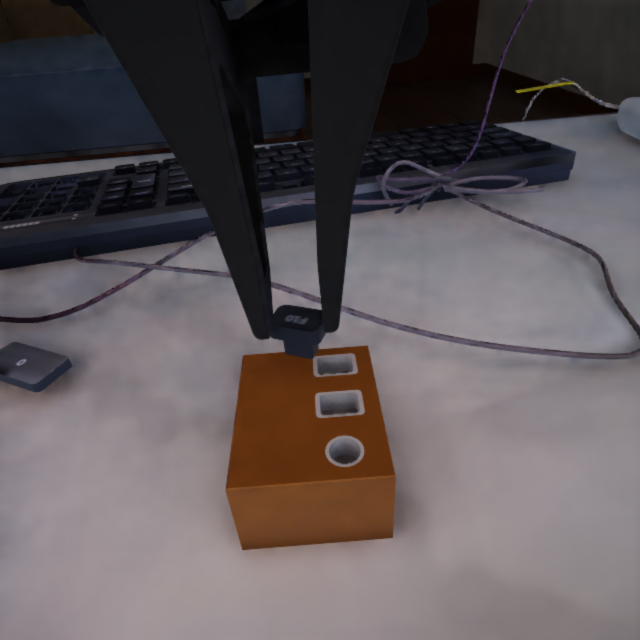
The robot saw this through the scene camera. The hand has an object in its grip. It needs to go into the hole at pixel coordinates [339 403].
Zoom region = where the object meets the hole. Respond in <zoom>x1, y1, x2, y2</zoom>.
<zoom>250, 290, 420, 460</zoom>
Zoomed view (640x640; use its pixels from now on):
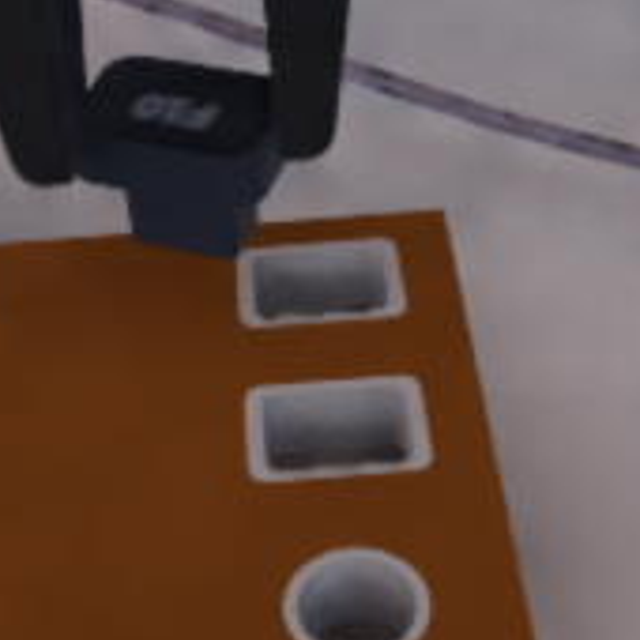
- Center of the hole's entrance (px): [336, 427]
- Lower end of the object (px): [196, 227]
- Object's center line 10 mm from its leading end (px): [181, 121]
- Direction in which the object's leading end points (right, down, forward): [0.08, 0.80, 0.60]
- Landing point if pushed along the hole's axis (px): [216, 423]
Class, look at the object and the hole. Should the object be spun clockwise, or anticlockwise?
anticlockwise
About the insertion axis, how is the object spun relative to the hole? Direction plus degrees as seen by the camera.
CW 24°
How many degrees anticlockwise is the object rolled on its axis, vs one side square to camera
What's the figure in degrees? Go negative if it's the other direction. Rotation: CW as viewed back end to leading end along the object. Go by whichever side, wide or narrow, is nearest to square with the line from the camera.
-28
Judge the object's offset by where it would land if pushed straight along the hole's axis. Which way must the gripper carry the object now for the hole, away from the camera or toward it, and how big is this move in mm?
Toward the camera, 1 mm.
